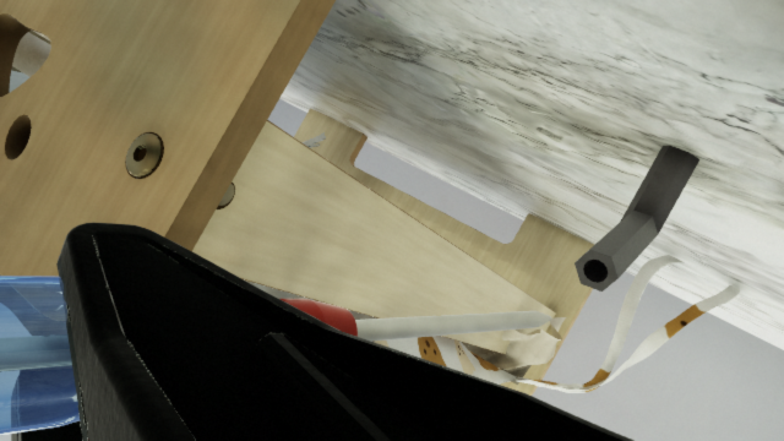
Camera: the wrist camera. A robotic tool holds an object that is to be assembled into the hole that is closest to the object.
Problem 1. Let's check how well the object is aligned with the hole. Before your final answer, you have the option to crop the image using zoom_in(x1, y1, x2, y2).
zoom_in(480, 240, 650, 410)
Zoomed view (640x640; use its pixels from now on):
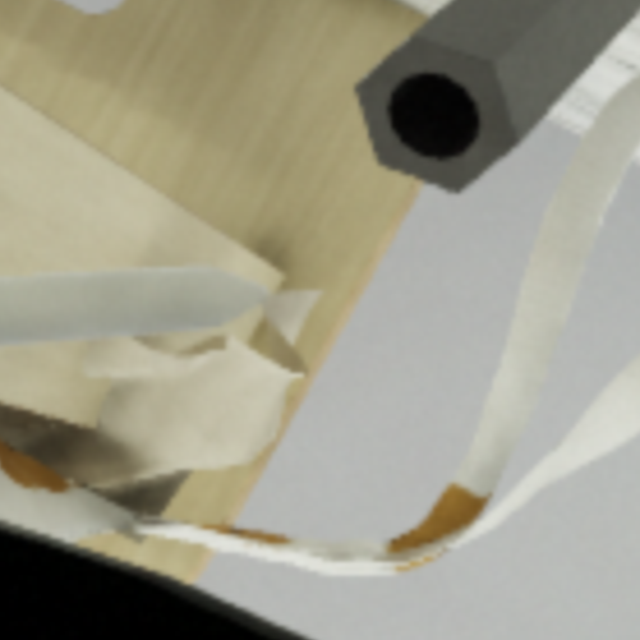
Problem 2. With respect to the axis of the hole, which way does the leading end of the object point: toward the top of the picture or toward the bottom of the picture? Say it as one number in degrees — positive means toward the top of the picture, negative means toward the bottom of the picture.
-18
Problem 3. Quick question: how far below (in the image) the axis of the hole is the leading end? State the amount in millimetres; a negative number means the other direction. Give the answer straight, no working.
3.3
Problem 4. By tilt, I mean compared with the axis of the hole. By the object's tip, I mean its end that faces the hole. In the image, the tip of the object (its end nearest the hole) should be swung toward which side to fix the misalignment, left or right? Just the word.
left
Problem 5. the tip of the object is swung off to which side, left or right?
right
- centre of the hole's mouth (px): [433, 116]
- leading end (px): [261, 293]
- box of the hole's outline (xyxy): [388, 73, 480, 158]
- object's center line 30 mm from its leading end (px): [38, 308]
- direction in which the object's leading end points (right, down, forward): [0.70, 0.07, 0.72]
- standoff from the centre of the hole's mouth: 34.1 mm
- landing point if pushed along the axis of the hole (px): [410, 145]
